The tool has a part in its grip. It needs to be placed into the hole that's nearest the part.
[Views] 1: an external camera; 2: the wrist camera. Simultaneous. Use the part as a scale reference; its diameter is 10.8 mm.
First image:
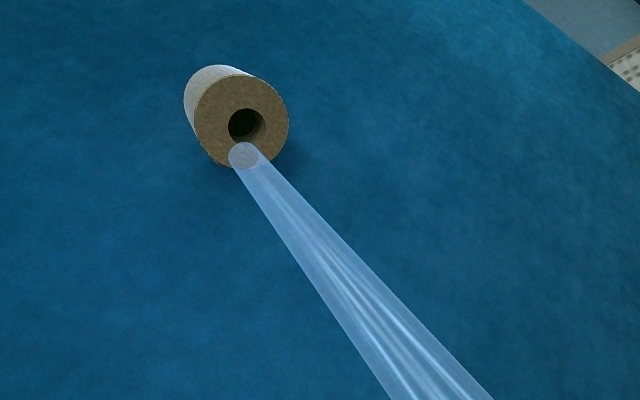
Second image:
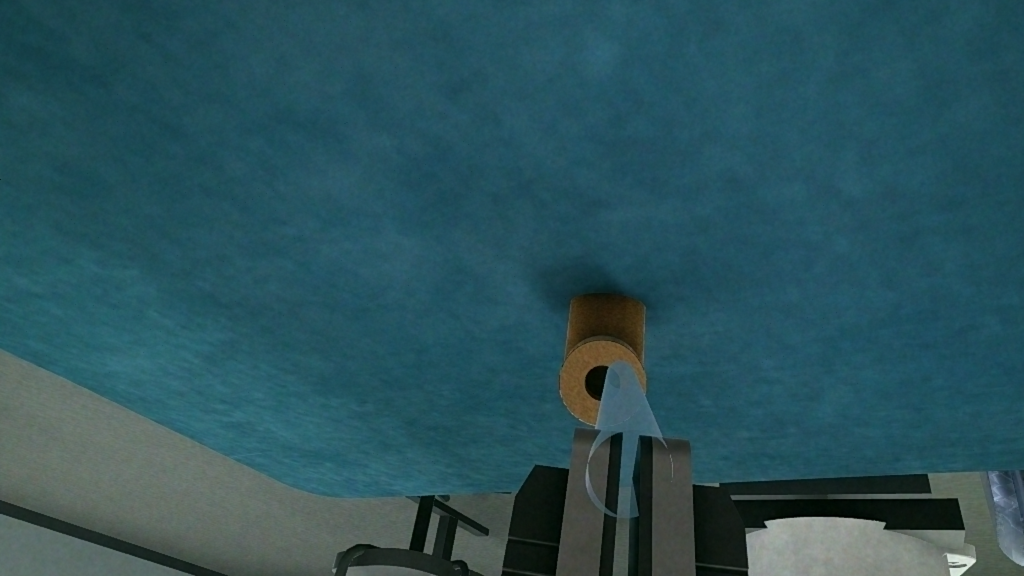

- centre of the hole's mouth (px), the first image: [248, 128]
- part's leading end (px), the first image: [244, 156]
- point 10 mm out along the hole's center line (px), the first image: [257, 137]
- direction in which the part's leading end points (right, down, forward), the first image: [-0.58, -0.57, 0.58]
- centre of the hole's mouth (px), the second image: [602, 383]
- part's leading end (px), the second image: [620, 374]
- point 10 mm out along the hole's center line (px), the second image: [602, 386]
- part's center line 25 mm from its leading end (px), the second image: [621, 379]
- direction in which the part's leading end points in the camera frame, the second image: [0.15, 0.06, 0.99]
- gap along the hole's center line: 9.0 mm
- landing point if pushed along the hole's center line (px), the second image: [620, 372]
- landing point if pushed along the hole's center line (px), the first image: [236, 147]
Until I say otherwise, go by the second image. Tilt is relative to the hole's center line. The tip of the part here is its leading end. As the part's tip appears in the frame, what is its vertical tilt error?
Tip tilted down
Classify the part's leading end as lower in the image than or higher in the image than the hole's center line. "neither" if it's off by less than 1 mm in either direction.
higher
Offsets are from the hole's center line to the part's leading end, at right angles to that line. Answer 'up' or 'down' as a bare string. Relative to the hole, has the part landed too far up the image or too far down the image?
up
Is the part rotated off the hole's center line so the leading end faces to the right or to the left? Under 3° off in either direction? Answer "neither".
neither
